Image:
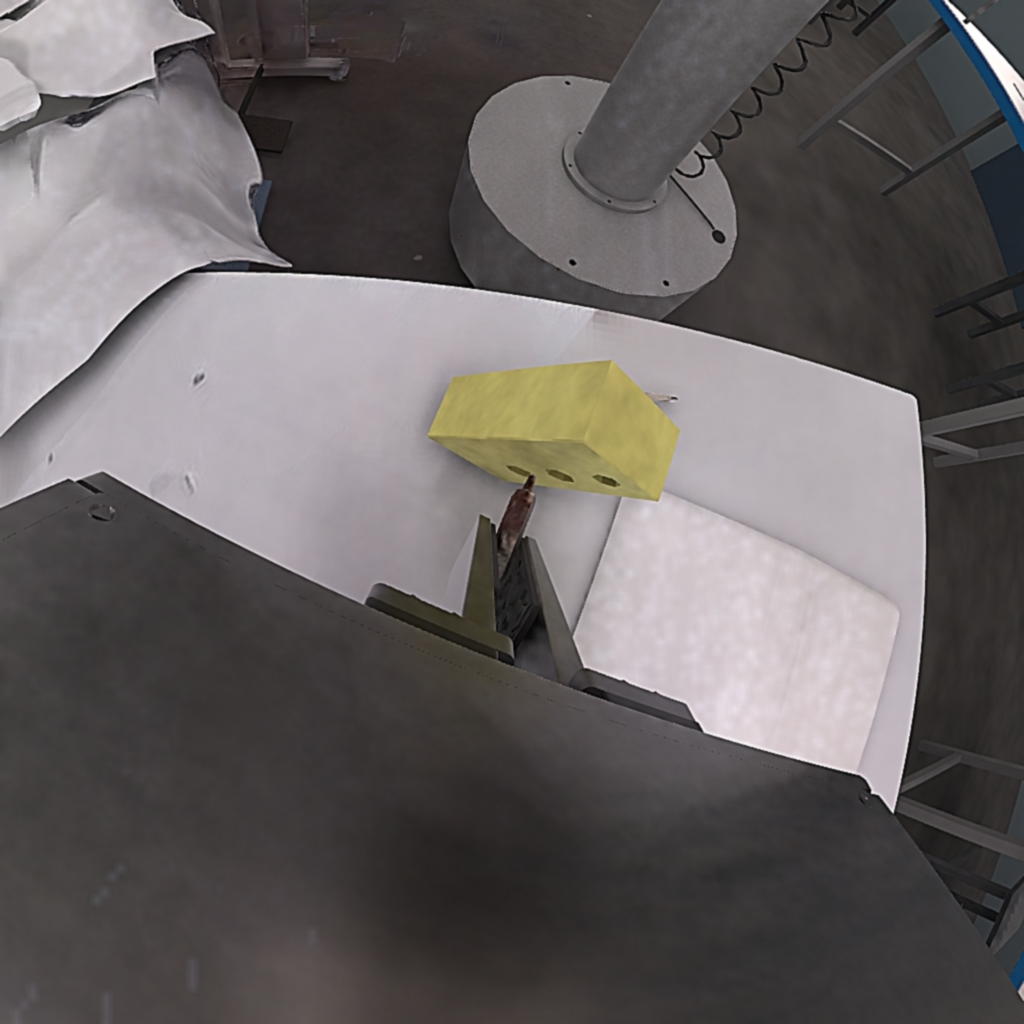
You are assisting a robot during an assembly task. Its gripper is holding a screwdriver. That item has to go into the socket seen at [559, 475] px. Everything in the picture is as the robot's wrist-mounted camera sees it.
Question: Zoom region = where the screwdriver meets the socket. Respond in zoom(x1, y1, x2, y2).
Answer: zoom(460, 430, 600, 570)
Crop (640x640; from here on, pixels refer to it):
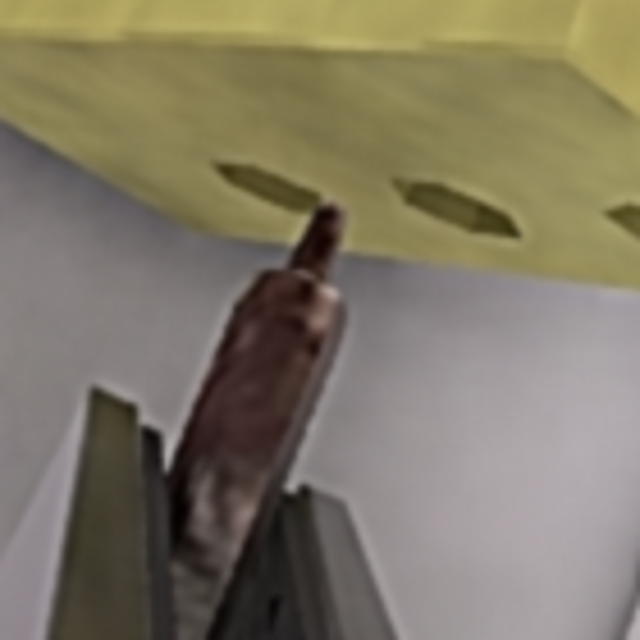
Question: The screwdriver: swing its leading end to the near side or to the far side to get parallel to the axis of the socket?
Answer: Near side
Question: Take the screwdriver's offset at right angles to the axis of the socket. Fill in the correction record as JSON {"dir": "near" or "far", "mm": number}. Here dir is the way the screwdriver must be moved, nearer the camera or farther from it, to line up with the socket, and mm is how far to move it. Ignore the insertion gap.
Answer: {"dir": "far", "mm": 4.6}
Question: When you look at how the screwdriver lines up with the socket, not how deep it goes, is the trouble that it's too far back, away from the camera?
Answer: No
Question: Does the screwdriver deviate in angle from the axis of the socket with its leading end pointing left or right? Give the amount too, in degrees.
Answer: Right, 1°
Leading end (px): (334, 208)
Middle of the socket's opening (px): (456, 209)
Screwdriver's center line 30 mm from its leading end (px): (185, 579)
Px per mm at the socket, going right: 13.1
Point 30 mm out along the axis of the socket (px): (318, 578)
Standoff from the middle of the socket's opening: 4.4 mm
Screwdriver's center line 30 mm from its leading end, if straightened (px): (189, 588)
